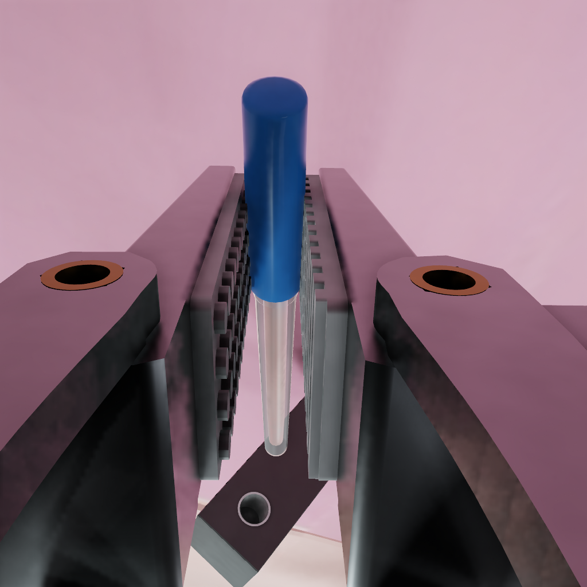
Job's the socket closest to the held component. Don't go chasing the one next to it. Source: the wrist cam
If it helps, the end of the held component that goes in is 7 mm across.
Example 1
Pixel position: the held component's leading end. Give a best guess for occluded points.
(276, 446)

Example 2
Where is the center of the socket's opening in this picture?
(254, 508)

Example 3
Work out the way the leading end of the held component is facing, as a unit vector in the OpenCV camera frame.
[-0.02, 0.58, 0.81]

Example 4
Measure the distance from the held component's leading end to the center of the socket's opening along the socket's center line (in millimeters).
32 mm

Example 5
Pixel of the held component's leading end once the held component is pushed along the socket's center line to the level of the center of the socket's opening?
(255, 479)

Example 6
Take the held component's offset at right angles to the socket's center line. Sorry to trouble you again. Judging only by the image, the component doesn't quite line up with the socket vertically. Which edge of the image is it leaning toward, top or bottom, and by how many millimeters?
Top, 10 mm

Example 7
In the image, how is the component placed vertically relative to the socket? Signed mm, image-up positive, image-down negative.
+10 mm

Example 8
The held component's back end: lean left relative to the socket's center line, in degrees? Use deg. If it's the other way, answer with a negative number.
13

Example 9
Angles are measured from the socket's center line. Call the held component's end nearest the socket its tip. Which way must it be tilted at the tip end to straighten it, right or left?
left

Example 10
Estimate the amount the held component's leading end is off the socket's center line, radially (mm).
10 mm
